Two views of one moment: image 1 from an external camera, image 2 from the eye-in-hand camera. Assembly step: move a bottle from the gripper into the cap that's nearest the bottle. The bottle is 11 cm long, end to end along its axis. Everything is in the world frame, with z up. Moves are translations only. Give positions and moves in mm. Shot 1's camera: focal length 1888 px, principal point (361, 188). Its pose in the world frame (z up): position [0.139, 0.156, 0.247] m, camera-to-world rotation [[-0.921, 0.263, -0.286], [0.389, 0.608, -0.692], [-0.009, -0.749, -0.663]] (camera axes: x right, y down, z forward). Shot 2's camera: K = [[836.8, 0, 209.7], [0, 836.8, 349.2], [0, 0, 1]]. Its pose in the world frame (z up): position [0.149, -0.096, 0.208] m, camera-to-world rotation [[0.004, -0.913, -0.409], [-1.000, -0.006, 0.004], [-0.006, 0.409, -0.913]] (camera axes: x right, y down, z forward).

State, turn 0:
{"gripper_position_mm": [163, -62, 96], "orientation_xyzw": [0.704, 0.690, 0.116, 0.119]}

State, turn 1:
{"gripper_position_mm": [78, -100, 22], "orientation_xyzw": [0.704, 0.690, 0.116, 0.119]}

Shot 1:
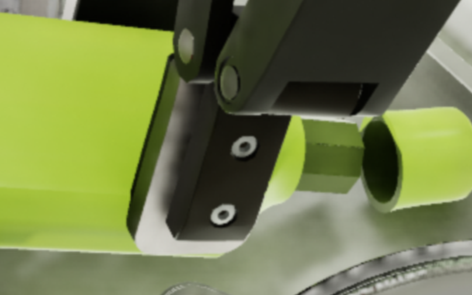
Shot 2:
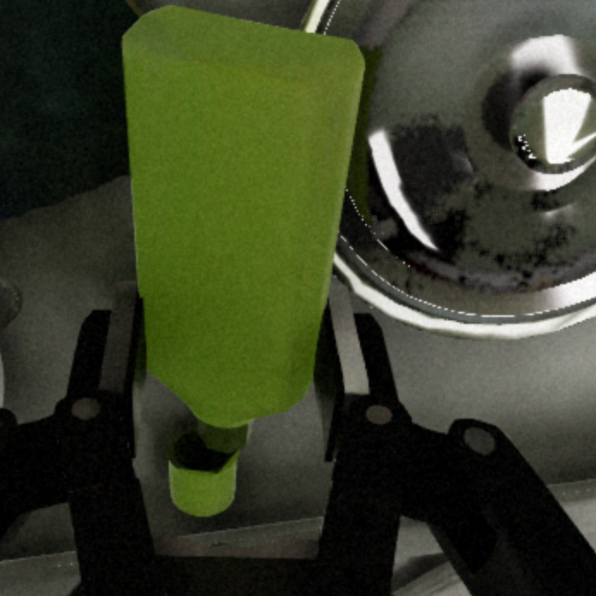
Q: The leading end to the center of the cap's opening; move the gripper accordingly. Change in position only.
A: [-5, 6, 2]

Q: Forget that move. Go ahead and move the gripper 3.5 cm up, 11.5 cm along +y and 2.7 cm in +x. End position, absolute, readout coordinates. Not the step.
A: [105, 15, 57]

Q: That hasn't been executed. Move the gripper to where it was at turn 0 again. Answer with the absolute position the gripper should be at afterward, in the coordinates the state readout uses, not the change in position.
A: [163, -62, 96]
